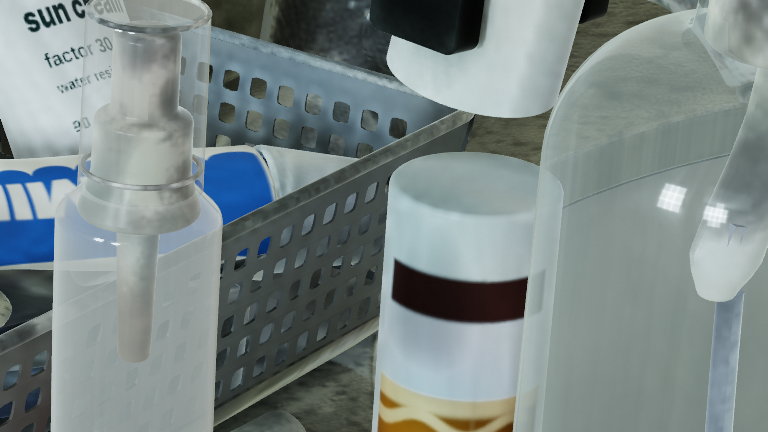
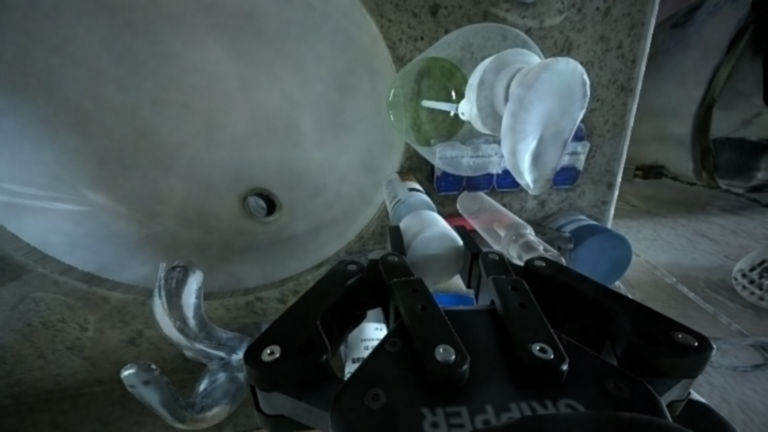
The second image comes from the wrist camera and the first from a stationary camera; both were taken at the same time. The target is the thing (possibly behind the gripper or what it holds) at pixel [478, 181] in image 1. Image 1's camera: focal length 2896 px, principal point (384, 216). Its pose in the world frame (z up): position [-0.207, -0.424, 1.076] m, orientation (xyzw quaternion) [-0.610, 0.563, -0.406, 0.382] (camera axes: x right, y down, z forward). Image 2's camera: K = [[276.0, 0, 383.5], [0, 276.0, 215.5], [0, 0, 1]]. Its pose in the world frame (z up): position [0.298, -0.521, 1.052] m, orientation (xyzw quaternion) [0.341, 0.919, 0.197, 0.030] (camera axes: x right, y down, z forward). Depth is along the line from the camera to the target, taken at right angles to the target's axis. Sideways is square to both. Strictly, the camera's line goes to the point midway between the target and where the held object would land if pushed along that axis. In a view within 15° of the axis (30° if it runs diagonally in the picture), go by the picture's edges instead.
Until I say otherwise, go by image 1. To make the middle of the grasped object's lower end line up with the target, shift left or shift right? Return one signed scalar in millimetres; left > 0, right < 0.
-2.8
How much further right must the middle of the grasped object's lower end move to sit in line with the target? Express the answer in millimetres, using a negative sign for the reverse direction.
2.8
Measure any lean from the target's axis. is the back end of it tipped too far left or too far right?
right
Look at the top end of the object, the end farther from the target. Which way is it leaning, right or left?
Right
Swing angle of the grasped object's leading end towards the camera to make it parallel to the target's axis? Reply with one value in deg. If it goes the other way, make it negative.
3.3
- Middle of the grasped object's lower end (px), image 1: (472, 77)
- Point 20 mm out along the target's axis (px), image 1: (486, 85)
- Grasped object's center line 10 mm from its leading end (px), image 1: (484, 30)
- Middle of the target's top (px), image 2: (414, 219)
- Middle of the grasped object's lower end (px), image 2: (422, 235)
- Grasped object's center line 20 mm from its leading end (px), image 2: (427, 245)
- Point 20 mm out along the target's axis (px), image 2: (419, 231)
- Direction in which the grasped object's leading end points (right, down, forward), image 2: [-0.02, -0.23, 0.97]
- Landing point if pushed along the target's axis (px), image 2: (416, 222)
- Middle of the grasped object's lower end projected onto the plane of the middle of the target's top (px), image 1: (464, 179)
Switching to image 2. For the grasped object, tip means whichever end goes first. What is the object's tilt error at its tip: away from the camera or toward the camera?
The tip is off by 9.8° away from the camera.
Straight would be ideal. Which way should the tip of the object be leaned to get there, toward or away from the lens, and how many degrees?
Toward the lens, 9.8°
